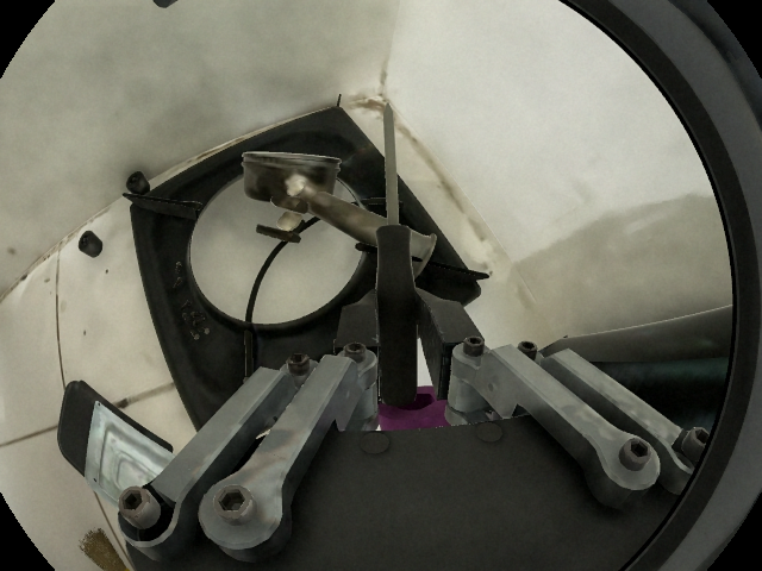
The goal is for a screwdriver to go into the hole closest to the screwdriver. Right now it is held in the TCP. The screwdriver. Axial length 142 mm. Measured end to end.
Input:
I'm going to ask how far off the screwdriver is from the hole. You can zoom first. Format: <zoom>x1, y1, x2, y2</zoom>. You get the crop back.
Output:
<zoom>260, 250, 480, 470</zoom>
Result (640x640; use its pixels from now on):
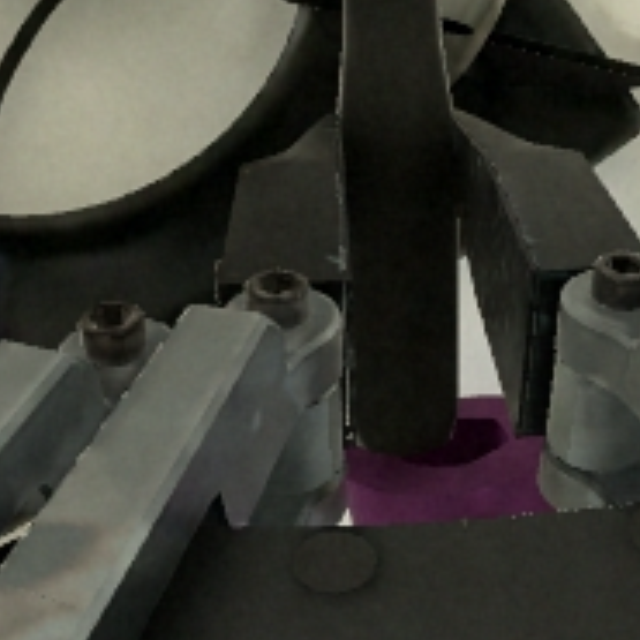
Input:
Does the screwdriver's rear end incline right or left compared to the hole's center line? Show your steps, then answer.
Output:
Leading end at (402, 441)
50 mm back along its center line: (395, 134)
If it were straight, that would be at (349, 138)
The difference has a component of 46.0 px right
At about 6.66 px/mm, that's 46.0 / 6.66 = 6.9 mm
Its rear end leans asin(6.9 / 50) = 8° that way, so its leading end points left
So: Right
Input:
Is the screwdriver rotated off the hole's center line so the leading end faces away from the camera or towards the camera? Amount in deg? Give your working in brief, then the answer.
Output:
If it were straight, the screwdriver would be seen about 65° from end-on
It's seen about 64° from end-on
Its rear end leans 65 - 64 = 1° towards the camera, so its leading end points away from the camera
So: 1° away
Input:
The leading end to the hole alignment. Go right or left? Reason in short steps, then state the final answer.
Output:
Leading end at (402, 441), hole at (452, 440)
Gap along the axis ≈ 2.9 mm
Pushed straight in, it lands at (404, 456)
Its miss has a component of 49.2 px left
Scale that way ≈ 6.1 px/mm
Offset = 49.2 / 6.1 = 8.1 mm
So: Right
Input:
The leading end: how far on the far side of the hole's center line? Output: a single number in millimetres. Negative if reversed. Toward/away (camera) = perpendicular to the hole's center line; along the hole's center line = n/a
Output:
-3.1
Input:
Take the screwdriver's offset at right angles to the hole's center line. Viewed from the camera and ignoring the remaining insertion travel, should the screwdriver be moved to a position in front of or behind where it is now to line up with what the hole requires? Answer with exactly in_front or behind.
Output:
behind
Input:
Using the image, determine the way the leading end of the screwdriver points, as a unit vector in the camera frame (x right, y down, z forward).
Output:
[0.03, 1.00, 0.06]
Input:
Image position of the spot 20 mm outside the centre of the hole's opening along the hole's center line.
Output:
(434, 329)
